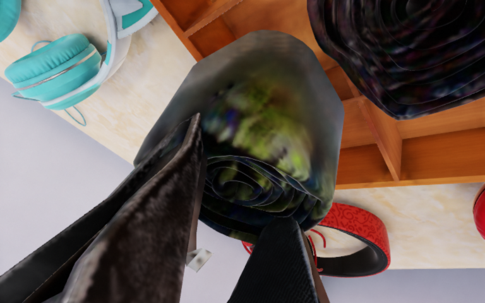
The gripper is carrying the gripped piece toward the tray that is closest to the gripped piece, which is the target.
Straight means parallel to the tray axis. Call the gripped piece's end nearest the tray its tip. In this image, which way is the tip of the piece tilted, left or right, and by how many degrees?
Left, 5 degrees

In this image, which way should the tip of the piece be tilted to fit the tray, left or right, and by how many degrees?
Right, 5 degrees

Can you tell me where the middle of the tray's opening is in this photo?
(267, 66)

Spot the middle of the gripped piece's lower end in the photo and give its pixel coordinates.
(264, 103)

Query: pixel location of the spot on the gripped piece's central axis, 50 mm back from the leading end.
(238, 177)

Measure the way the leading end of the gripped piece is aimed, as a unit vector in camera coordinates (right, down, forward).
[0.29, -0.78, 0.55]

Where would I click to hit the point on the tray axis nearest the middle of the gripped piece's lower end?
(249, 97)

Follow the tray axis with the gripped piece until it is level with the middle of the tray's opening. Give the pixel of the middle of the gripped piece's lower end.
(280, 71)
